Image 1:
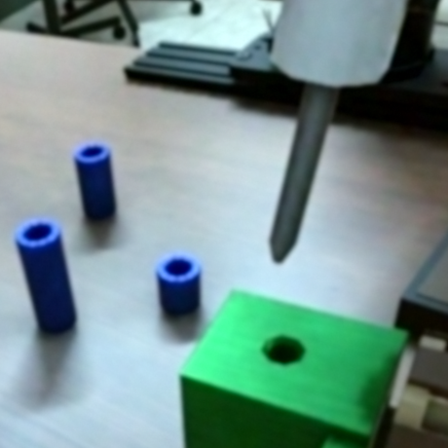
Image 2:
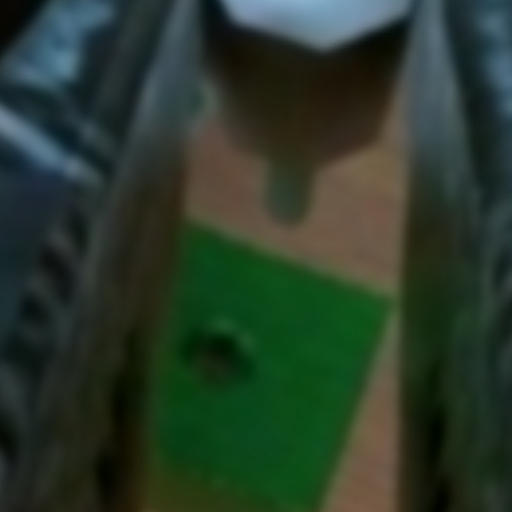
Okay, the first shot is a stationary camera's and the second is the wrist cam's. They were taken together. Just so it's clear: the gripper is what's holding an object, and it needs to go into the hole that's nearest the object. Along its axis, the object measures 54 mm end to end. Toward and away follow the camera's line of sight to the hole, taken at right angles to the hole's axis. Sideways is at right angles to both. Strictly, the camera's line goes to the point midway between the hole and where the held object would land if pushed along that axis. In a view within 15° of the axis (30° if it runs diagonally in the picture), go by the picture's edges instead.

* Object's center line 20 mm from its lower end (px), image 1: (306, 149)
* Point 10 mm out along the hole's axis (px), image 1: (286, 312)
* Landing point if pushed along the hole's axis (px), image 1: (269, 370)
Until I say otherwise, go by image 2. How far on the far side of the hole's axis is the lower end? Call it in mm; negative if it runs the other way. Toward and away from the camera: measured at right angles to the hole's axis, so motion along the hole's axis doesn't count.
6
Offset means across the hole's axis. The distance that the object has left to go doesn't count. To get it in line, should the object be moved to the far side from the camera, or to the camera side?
To the camera side, 6 mm.
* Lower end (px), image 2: (286, 219)
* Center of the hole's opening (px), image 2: (219, 353)
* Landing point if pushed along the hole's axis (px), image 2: (242, 307)
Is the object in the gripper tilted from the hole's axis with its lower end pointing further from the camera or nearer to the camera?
Further
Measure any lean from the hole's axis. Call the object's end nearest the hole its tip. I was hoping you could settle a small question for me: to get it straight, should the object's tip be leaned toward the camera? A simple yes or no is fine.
Yes
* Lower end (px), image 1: (277, 262)
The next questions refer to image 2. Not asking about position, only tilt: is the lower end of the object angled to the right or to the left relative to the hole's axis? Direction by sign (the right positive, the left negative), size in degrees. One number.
6
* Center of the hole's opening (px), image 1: (283, 350)
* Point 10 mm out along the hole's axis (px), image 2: (233, 326)
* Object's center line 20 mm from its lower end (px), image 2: (294, 142)
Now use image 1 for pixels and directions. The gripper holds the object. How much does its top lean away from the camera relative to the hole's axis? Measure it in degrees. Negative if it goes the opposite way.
4
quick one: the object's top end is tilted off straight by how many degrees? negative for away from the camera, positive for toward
-4°
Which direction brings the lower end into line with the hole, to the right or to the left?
Right
